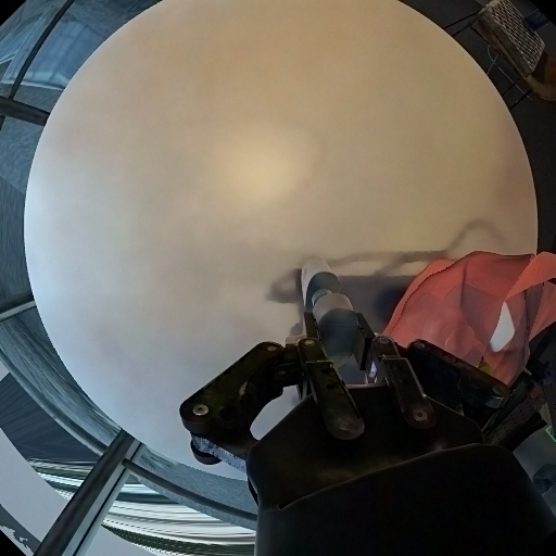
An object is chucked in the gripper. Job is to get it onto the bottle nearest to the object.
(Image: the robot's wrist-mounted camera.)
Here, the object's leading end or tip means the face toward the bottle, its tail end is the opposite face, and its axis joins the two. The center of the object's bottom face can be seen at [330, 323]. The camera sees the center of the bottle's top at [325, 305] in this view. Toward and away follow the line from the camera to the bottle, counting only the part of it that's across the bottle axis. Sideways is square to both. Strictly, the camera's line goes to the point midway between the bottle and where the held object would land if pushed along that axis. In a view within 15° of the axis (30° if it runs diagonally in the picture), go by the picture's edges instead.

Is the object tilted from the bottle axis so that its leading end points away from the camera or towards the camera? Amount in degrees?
Towards, 9°

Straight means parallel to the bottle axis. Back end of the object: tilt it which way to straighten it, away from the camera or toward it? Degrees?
Toward the camera, 9°

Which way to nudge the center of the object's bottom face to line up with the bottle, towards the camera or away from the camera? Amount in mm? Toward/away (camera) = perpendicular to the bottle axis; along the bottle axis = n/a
Towards, 5.9 mm

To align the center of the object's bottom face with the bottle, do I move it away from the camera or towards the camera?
Towards
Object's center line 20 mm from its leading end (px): [335, 340]
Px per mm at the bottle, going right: 1.3
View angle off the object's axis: 33°
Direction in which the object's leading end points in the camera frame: [0.02, -0.36, 0.93]
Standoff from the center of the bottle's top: 22.4 mm
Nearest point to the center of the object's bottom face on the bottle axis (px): [328, 315]
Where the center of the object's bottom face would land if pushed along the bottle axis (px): [326, 312]
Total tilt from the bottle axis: 9°
